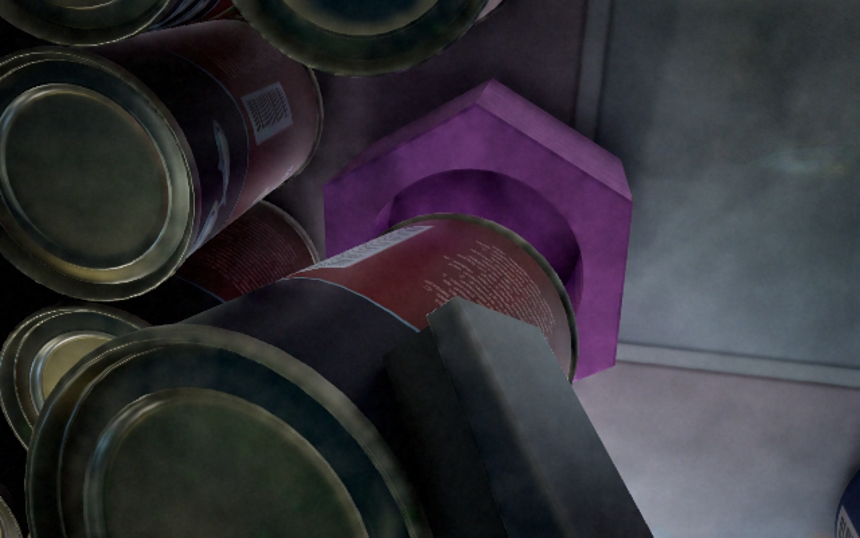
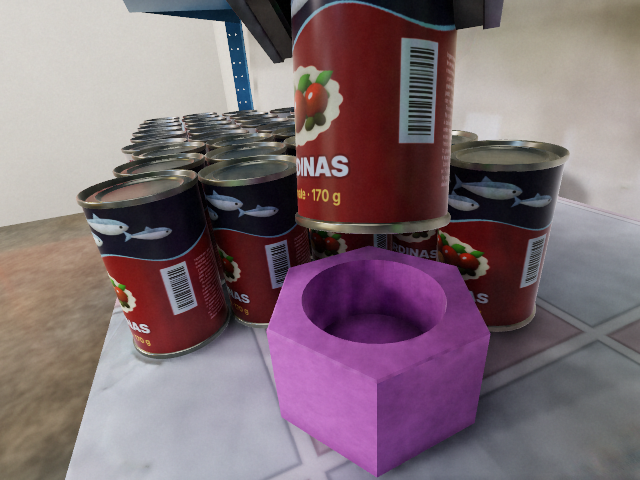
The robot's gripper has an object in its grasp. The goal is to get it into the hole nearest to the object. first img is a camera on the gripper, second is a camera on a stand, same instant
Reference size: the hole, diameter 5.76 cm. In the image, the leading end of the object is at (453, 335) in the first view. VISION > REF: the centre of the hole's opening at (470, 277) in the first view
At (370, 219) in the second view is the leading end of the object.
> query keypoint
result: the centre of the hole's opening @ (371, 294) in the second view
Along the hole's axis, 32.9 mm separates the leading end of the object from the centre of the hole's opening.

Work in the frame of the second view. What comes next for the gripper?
Tilt the object's back end 14° toward the viewer, pivoting on its leading end. Then guide it straight in.
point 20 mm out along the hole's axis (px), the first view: (460, 309)
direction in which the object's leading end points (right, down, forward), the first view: [0.35, -0.21, 0.91]
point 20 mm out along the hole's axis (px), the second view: (371, 250)
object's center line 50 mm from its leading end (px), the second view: (371, 72)
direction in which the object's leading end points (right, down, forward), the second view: [0.02, 0.98, 0.21]
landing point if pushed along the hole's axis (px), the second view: (371, 294)
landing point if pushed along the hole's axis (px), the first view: (470, 279)
